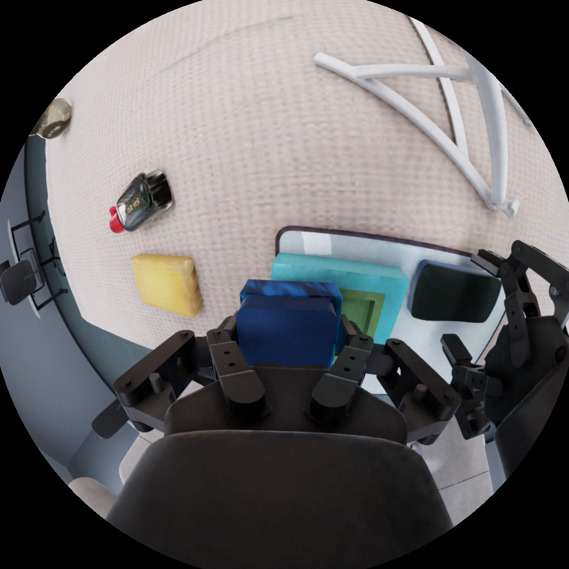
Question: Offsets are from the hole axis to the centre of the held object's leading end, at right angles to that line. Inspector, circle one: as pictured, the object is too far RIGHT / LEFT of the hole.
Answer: Left
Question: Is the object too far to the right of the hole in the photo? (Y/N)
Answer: N
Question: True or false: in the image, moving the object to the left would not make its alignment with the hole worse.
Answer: False
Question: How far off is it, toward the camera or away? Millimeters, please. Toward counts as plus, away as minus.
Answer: +17.7 mm
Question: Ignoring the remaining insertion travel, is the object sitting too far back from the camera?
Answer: No.
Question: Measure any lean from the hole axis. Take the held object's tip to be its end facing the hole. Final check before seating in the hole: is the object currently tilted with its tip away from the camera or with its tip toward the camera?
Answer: It is tilted with its tip 6° away from the camera.
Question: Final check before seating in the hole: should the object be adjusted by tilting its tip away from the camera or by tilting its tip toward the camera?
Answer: It should be adjusted by tilting its tip 6° toward the camera.
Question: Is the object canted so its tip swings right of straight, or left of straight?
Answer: Left
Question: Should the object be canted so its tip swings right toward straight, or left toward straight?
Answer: Right
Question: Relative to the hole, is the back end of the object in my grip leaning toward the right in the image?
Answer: Yes
